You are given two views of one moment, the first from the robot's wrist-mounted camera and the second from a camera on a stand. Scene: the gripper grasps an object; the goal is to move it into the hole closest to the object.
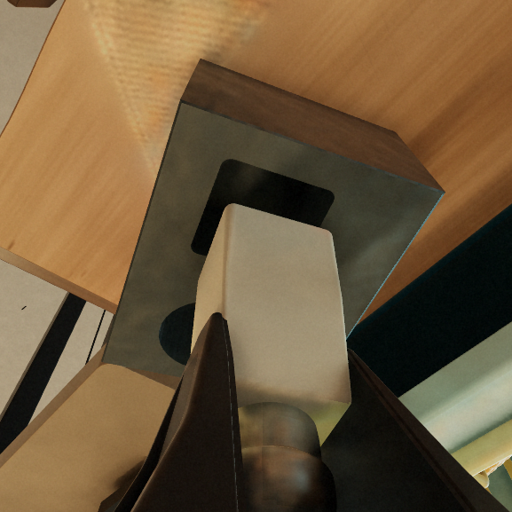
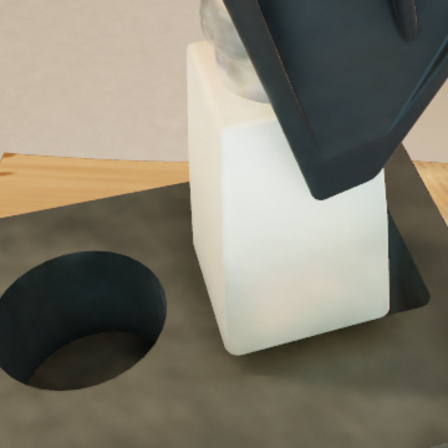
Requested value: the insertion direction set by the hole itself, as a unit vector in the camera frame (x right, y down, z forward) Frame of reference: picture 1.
[-0.06, -0.47, 0.88]
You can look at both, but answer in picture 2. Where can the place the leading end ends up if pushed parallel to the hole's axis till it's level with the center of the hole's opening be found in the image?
(288, 286)
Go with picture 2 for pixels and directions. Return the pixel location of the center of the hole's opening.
(328, 260)
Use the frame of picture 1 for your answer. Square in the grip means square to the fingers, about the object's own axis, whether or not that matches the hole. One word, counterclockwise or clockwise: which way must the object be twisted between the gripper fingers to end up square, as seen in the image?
clockwise
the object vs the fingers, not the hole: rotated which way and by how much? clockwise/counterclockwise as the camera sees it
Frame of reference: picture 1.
counterclockwise, 2.4°
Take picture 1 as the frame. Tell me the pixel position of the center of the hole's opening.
(261, 223)
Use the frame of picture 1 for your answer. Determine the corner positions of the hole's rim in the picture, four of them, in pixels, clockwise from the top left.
(224, 156), (337, 193), (291, 278), (188, 251)
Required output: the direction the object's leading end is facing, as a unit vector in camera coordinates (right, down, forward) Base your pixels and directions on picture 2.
[-0.01, 0.74, 0.67]
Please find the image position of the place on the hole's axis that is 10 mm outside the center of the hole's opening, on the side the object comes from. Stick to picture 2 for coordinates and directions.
(328, 230)
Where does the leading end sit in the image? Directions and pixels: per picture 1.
(263, 258)
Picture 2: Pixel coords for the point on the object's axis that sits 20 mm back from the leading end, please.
(285, 211)
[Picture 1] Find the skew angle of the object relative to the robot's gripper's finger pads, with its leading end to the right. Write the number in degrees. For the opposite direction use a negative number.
-0.6
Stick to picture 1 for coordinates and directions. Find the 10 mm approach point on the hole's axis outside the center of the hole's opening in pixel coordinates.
(261, 242)
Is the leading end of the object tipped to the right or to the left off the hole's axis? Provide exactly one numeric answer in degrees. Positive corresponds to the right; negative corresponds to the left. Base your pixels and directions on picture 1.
1.3
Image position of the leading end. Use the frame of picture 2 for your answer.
(288, 276)
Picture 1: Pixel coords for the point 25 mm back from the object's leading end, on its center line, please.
(264, 317)
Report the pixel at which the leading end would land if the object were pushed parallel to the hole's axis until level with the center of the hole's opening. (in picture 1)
(263, 251)
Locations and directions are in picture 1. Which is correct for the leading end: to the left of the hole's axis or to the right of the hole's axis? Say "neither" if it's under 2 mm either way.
neither
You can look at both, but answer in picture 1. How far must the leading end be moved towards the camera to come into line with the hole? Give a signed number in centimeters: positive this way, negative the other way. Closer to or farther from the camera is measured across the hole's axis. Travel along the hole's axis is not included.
1.17
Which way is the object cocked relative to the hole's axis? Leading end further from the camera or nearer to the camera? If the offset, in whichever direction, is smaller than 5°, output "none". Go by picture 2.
none
